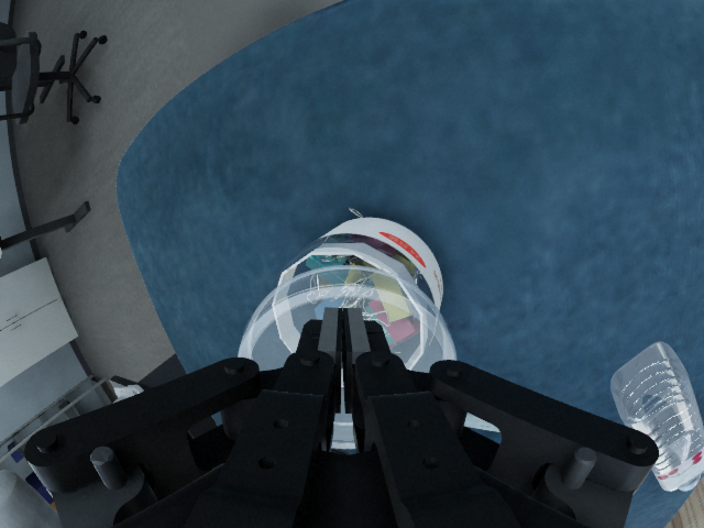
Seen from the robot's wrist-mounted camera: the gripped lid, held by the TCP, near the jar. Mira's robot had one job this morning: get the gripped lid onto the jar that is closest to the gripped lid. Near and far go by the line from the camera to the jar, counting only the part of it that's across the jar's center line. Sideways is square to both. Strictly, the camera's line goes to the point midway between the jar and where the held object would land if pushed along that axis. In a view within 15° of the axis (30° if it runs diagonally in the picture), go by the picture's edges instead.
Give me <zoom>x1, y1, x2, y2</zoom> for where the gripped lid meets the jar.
<zoom>200, 120, 560, 480</zoom>
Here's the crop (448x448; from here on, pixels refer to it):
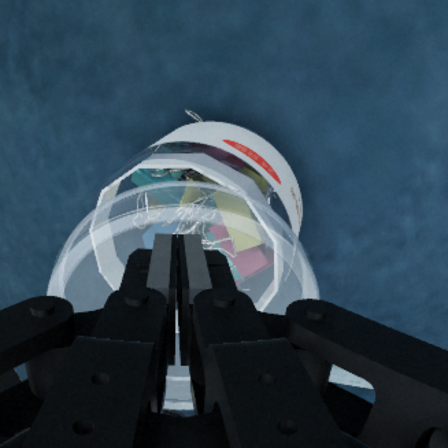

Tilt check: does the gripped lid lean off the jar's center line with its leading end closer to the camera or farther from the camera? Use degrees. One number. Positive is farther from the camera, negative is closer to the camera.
10

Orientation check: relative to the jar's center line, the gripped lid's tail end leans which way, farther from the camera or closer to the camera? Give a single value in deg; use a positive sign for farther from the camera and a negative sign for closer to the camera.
-10

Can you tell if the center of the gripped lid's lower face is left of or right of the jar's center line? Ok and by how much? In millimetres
Right, 11.1 mm

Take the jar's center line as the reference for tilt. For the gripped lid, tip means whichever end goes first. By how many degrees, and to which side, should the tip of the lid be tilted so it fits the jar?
18° to the right
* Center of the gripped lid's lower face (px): [183, 298]
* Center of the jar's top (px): [177, 259]
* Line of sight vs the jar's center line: 39°
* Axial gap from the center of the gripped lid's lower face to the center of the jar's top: 23.6 mm
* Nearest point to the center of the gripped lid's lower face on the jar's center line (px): [156, 289]
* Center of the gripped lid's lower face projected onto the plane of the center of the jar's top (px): [201, 267]
